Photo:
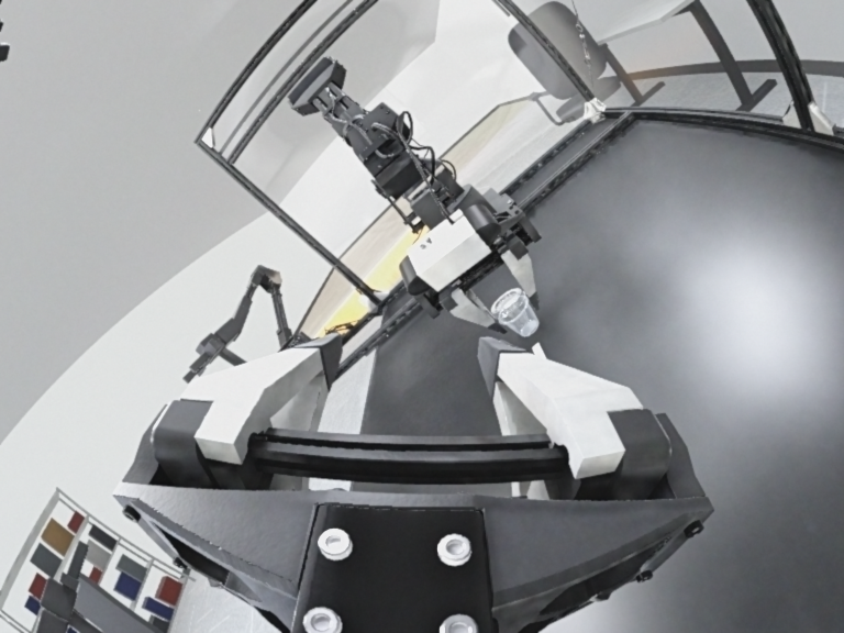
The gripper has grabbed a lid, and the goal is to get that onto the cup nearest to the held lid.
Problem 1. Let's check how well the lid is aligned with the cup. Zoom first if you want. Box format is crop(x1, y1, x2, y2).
crop(450, 240, 560, 350)
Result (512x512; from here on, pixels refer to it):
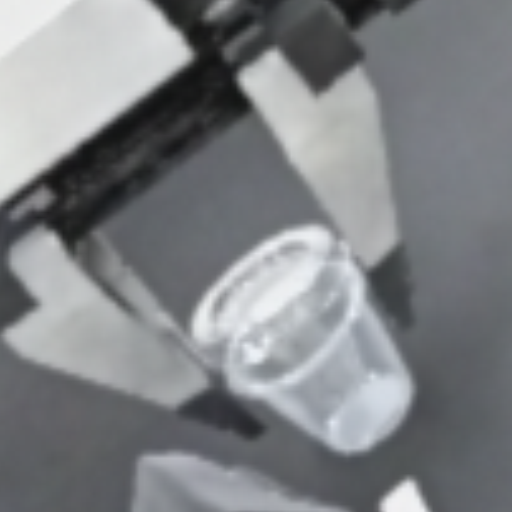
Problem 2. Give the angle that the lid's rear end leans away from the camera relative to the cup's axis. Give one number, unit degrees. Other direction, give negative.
7
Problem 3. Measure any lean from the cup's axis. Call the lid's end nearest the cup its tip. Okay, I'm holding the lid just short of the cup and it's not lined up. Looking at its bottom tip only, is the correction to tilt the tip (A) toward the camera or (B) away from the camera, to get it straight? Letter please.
B
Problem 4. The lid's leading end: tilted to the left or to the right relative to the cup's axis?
left
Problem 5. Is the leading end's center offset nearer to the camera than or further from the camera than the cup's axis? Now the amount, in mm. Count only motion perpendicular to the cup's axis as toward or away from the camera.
Hard to tell from this view: somewhere between 2 mm further and 13 mm further. I'd look again from closer, or from another side.
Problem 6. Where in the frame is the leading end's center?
[276, 305]
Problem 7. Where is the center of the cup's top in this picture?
[291, 324]
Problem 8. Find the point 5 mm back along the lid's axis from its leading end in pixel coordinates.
[264, 290]
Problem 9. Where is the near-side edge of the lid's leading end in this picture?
[301, 330]
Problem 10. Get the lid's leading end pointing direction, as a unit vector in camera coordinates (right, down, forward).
[0.64, 0.73, 0.24]
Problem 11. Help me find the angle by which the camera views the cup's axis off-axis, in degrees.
60°
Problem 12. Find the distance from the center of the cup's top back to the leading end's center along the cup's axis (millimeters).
4 mm
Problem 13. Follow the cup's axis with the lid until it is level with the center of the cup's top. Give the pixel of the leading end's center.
[286, 316]
